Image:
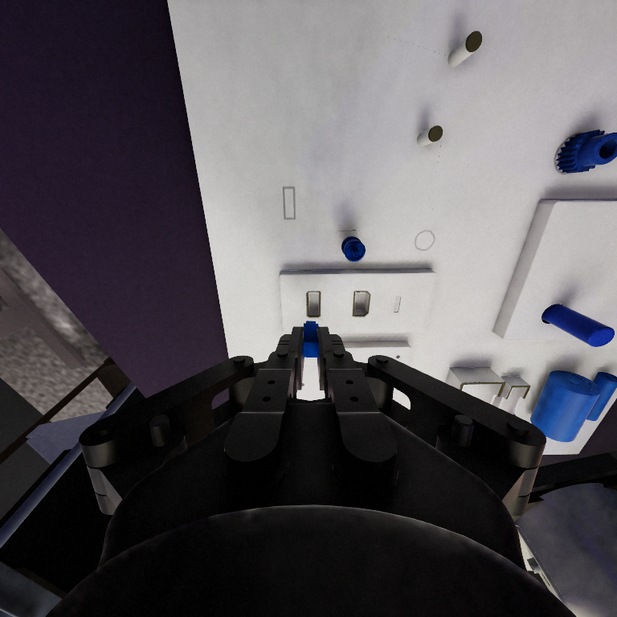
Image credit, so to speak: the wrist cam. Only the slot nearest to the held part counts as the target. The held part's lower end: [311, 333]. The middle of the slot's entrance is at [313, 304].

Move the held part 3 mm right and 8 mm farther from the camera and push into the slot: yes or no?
No. That move goes the wrong way. Tilt the held part's rear end 9° farther from the camera, pivoting on its leading end. Shift the held part 3 mm right and 8 mm closer to the camera. Then guide it straight in.

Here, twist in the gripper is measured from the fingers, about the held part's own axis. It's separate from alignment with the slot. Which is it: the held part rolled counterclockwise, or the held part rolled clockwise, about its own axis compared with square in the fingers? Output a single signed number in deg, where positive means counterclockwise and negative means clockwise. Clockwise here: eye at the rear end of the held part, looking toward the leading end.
0
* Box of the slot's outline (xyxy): [308, 292, 319, 316]
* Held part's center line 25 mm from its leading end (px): [311, 349]
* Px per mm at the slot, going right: 1.3
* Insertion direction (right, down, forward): [-0.02, -0.43, 0.90]
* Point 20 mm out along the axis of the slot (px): [314, 316]
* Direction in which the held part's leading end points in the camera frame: [0.00, -0.28, 0.96]
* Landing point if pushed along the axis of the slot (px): [310, 313]
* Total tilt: 9°
